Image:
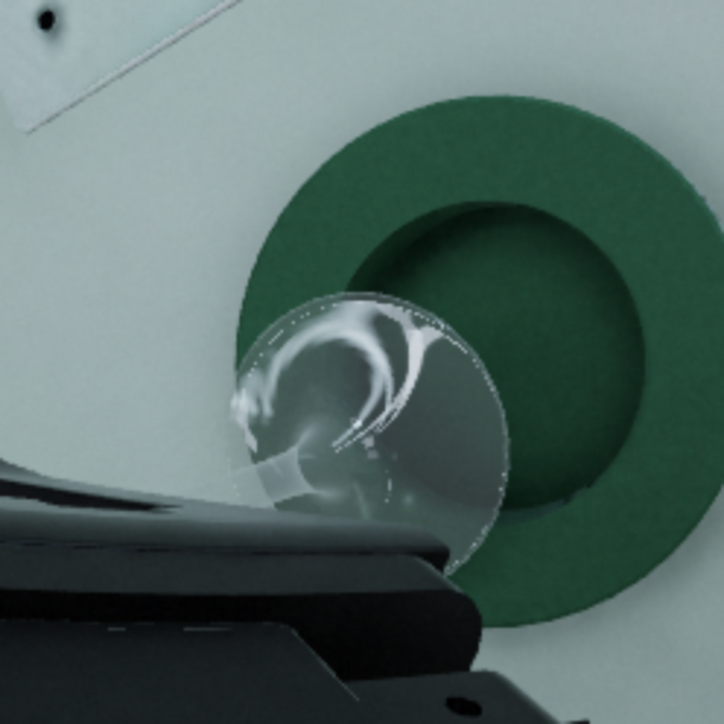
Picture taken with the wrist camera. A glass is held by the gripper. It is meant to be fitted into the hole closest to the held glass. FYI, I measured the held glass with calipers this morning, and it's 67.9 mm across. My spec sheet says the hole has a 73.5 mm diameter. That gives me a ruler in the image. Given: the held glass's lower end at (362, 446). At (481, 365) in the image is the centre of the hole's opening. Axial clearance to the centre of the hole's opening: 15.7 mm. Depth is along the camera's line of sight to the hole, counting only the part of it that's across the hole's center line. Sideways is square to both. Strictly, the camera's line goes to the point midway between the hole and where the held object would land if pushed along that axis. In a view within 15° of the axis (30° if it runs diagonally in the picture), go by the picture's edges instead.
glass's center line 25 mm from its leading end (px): (306, 468)
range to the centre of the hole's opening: 28.8 cm
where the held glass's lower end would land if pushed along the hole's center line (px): (385, 438)
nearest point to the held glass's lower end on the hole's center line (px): (463, 370)
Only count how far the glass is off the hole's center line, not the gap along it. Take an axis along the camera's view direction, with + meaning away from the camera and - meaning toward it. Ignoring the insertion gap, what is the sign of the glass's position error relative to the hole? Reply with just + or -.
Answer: +
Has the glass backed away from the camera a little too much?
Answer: Yes
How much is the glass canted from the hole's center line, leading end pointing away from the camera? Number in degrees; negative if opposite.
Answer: -8
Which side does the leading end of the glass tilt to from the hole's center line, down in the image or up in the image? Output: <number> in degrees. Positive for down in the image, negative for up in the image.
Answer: -1
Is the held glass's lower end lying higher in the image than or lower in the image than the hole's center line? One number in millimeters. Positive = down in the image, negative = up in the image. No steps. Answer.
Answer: 8.8
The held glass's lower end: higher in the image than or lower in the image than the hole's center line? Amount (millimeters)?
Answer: 8.8 mm lower
